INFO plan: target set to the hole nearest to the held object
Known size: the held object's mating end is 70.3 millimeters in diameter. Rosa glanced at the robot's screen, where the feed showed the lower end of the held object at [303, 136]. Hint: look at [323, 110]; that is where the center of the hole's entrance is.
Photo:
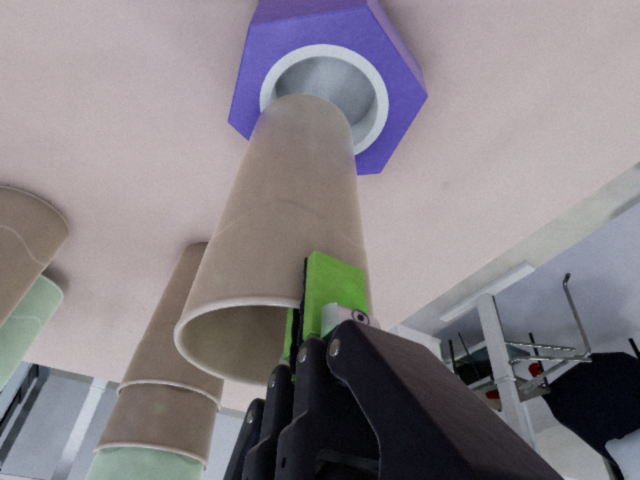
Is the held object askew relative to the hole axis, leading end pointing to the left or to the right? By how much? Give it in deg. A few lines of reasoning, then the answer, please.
Leading end at [303, 136]
50 mm back along its center line: [297, 185]
If it were straight, that would be at [297, 183]
The difference has a component of 0.4 px to the right
At about 1.63 px/mm, that's 0.4 / 1.63 = 0.2 mm
Its tail end leans asin(0.2 / 50) = 0° that way
Answer: 0 degrees
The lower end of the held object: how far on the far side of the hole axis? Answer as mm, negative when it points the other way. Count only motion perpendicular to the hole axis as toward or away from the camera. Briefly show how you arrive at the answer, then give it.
Leading end at [303, 136], hole at [323, 110]
Gap along the axis ≈ 1.2 mm
Pushed straight in, it lands at [304, 135]
Its miss has a component of 27.3 px further from the camera
Scale that way ≈ 1.29 px/mm
Offset = 27.3 / 1.29 = 21.2 mm
Answer: 21.2
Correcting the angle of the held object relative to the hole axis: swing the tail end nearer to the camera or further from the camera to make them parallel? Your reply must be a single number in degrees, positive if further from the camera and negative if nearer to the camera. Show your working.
Leading end at [303, 136]
50 mm back along its center line: [297, 185]
If it were straight, that would be at [297, 183]
The difference has a component of 2.0 px further from the camera
At about 1.24 px/mm, that's 2.0 / 1.24 = 1.6 mm
Its tail end leans asin(1.6 / 50) = 2° that way, so its leading end points nearer to the camera
Answer: -2
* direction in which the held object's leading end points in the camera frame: [0.05, -0.77, 0.64]
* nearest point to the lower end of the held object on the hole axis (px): [323, 111]
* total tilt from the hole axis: 2 degrees
